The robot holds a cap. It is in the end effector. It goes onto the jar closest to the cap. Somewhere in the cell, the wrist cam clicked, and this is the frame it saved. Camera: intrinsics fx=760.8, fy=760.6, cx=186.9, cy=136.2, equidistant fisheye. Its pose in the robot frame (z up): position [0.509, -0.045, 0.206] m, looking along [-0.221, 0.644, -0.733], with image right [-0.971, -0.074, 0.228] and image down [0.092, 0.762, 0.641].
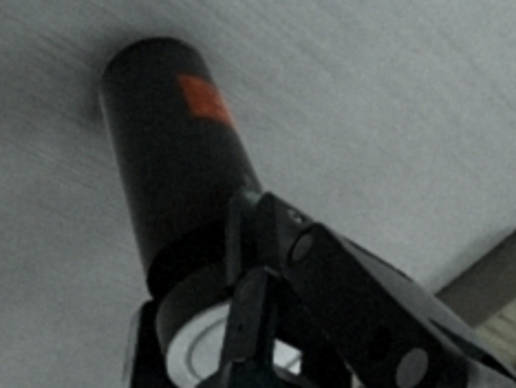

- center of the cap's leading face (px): [235, 311]
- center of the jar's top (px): [218, 270]
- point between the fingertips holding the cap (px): [216, 262]
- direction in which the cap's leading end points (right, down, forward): [-0.21, -0.59, 0.78]
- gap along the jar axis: 18.5 mm
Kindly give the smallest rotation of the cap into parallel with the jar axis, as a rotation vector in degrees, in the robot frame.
[-4, -1, 0]
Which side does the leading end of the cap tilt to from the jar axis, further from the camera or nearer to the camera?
further
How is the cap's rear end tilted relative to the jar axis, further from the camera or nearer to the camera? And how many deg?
nearer, 4.4°
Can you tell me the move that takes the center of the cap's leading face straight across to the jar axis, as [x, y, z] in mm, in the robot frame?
[-1.2, 5.7, 0.0]
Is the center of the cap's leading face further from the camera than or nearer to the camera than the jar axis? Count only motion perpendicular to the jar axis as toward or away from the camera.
nearer
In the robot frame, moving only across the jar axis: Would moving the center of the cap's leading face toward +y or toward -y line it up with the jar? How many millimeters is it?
+y, 5.7 mm
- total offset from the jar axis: 5.9 mm
